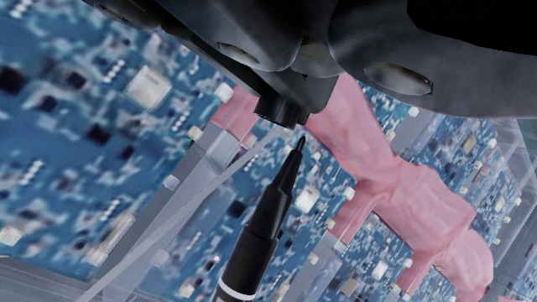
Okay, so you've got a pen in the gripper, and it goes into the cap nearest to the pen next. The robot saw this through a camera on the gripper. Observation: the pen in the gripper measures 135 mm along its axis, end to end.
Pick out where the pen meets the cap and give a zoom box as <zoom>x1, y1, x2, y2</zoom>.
<zoom>220, 60, 370, 210</zoom>
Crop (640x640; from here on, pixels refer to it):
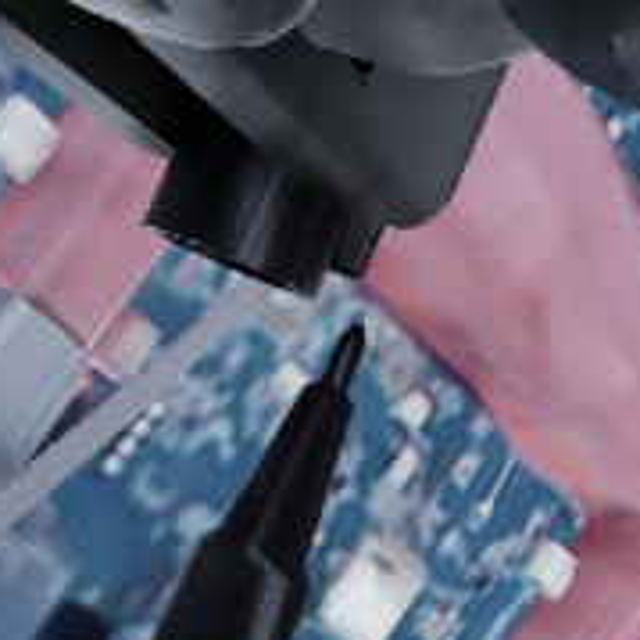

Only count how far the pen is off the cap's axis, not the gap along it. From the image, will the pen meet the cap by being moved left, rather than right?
Yes

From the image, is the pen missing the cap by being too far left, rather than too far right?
No

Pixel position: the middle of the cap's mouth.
(228, 261)

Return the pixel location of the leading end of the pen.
(361, 323)

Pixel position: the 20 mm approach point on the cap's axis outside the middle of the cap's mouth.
(90, 581)

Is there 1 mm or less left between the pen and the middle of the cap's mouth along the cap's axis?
yes

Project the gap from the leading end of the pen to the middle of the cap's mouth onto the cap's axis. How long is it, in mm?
0.2 mm

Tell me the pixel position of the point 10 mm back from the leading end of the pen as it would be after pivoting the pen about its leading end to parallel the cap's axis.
(292, 482)

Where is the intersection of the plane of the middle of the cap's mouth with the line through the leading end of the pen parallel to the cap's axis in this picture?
(362, 320)
